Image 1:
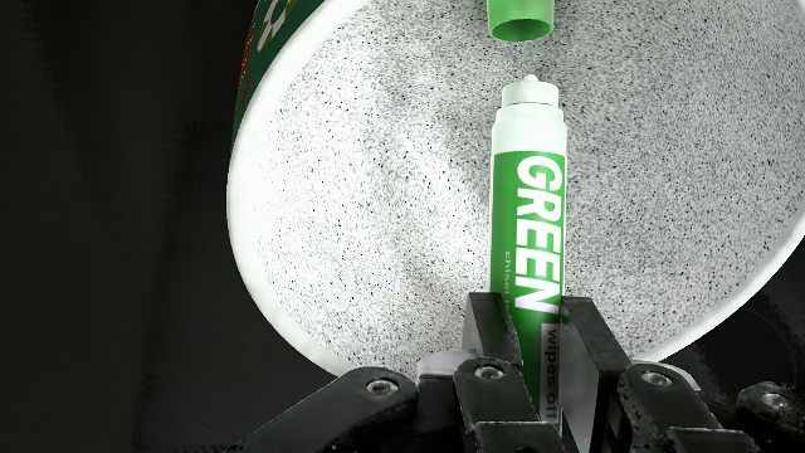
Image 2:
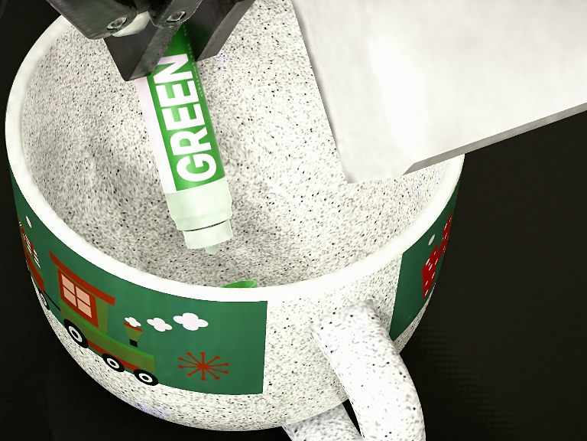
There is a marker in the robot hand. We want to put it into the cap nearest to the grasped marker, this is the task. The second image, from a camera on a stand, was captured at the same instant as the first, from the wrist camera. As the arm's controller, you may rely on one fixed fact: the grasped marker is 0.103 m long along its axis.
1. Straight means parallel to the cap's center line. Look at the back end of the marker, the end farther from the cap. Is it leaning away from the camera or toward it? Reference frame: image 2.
Away
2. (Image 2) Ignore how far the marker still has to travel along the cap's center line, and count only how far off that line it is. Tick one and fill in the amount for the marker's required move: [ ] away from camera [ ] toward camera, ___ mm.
Away from camera, 1 mm
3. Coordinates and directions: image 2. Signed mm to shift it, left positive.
-1 mm
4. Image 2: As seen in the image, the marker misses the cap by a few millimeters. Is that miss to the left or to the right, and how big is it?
To the left, 1 mm
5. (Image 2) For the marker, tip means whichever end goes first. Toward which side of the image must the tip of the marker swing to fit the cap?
Right
